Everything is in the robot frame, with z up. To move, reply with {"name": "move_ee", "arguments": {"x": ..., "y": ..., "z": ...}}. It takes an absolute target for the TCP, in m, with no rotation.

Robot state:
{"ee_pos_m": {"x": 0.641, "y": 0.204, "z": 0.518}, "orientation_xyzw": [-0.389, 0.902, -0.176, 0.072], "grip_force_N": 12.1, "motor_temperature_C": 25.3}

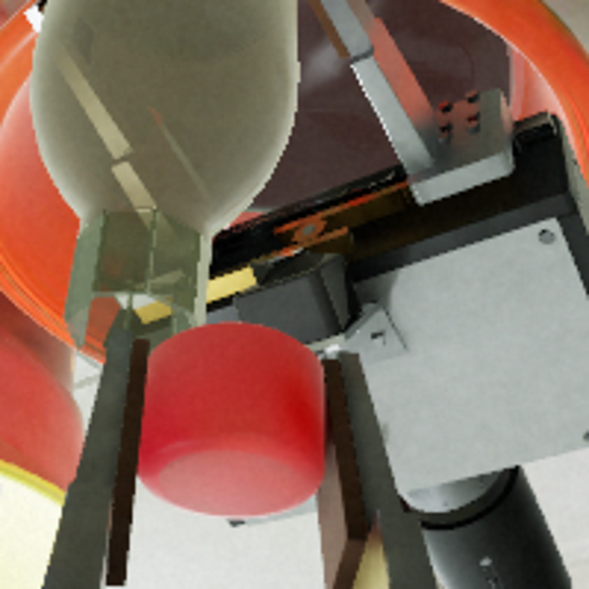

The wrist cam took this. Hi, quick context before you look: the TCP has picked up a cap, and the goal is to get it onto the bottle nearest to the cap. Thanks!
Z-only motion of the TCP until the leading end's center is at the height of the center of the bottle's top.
{"name": "move_ee", "arguments": {"x": 0.641, "y": 0.204, "z": 0.510}}
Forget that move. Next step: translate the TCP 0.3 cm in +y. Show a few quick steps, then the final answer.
Now at {"x": 0.641, "y": 0.204, "z": 0.518}
Move by {"x": 0.000, "y": 0.003, "z": 0.000}
x: 0.641 + 0.000 = 0.641
y: 0.204 + 0.003 = 0.207
z: 0.518 + 0.000 = 0.518
Answer: {"name": "move_ee", "arguments": {"x": 0.641, "y": 0.207, "z": 0.518}}
